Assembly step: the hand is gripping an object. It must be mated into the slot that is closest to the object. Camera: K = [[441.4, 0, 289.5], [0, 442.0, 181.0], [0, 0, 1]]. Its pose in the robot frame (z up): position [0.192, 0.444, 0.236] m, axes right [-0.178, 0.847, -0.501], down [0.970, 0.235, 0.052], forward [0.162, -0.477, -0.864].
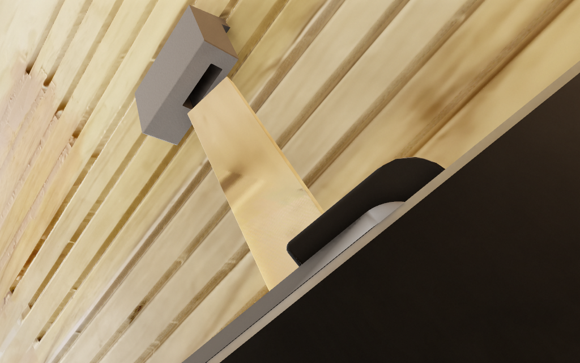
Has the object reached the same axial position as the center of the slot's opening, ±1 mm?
no

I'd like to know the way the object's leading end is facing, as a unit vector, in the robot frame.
[-0.37, -0.80, -0.46]
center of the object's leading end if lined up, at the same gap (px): [210, 109]

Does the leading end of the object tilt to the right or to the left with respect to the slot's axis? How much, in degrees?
left, 5°

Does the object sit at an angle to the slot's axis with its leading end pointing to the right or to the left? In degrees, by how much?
left, 5°

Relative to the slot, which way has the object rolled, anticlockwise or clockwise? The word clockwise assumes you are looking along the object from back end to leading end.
clockwise
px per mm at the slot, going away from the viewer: 1.4
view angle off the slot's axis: 35°

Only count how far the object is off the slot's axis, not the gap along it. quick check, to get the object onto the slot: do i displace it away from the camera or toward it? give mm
away from the camera, 7.4 mm
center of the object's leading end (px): [210, 98]
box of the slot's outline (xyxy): [182, 63, 222, 110]
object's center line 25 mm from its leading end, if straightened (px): [220, 126]

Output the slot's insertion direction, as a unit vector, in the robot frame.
[-0.51, -0.75, -0.42]
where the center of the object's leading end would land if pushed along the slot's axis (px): [201, 76]
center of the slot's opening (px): [202, 87]

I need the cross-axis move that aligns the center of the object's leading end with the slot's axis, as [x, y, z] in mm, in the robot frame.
[6.3, -2.1, -3.9]
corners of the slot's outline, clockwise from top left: [211, 63], [222, 69], [193, 110], [182, 105]

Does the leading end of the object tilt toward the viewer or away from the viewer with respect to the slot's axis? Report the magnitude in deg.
away, 7°

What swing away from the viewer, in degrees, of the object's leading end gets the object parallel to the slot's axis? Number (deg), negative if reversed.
-7
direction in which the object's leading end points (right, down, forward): [-0.38, -0.58, 0.72]
